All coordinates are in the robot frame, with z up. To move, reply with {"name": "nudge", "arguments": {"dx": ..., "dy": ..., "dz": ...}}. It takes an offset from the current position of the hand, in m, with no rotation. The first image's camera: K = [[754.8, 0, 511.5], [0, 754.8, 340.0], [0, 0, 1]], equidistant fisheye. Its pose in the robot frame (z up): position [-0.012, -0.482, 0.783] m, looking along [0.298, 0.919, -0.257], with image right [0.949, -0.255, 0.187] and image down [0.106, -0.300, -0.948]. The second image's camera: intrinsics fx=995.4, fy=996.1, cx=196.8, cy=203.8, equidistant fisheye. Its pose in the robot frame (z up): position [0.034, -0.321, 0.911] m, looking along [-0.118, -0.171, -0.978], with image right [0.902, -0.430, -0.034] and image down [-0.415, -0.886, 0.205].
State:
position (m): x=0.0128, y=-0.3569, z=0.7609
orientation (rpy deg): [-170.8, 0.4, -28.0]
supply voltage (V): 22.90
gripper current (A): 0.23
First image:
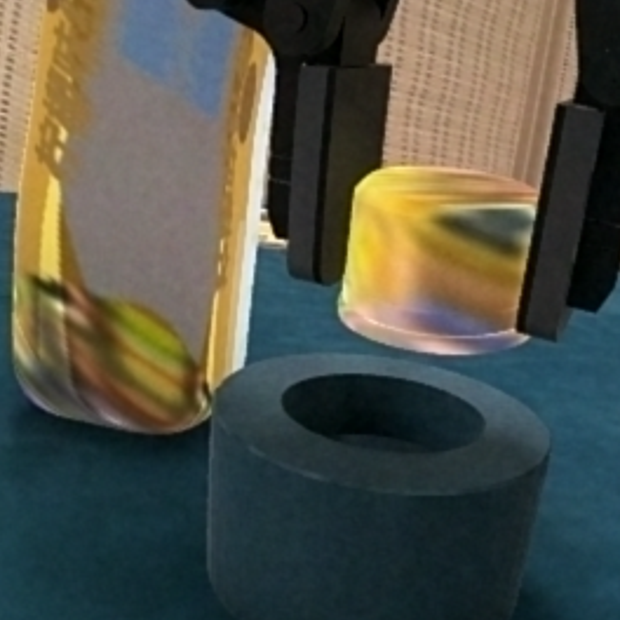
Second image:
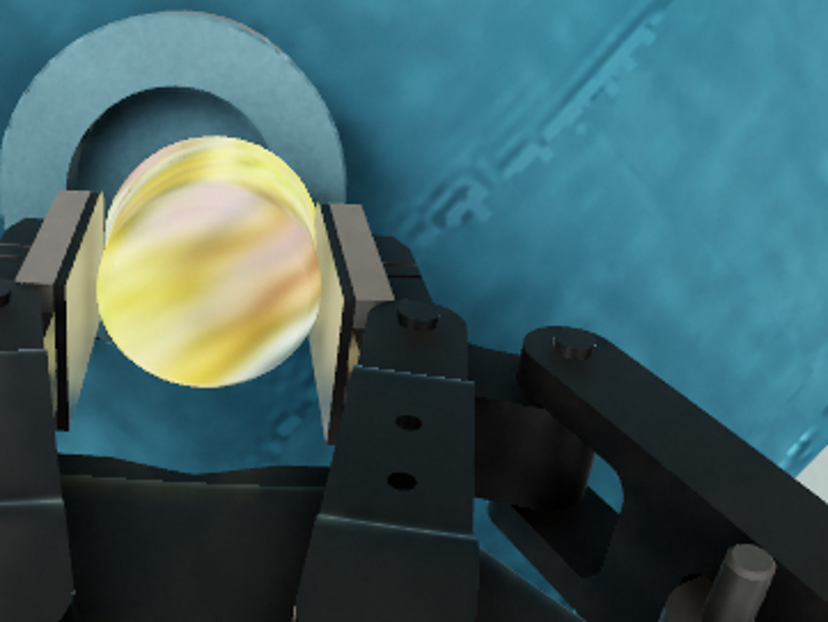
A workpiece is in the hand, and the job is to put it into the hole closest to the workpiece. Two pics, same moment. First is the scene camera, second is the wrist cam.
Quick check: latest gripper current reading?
0.23 A
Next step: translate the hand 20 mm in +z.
{"name": "nudge", "arguments": {"dx": 0.0000, "dy": 0.0000, "dz": 0.0200}}
